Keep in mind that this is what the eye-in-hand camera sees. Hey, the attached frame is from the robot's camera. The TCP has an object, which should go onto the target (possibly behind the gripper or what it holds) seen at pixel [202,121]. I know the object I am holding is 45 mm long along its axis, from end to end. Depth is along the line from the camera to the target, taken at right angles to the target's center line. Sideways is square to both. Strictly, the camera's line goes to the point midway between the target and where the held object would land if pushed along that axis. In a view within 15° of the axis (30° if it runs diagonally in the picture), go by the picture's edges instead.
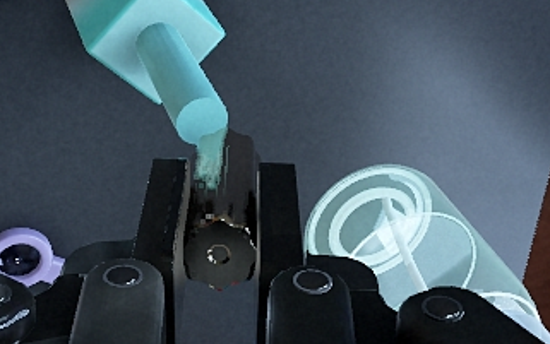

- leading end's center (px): (225, 160)
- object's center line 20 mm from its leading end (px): (223, 197)
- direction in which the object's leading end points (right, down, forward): [0.02, -0.36, 0.93]
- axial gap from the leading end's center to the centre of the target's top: 8.2 mm
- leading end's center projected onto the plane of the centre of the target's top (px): (215, 141)
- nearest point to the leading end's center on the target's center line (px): (212, 140)

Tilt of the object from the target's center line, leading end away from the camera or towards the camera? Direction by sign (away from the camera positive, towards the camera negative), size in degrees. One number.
17.9

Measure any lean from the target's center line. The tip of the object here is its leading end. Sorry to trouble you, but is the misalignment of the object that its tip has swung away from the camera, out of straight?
Yes

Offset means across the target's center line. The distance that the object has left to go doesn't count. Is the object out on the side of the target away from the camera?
Yes

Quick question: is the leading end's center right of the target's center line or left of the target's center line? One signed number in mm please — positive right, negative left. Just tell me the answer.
0.3

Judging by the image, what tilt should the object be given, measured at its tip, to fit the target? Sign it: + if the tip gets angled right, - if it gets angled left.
-11.8°

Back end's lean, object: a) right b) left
b
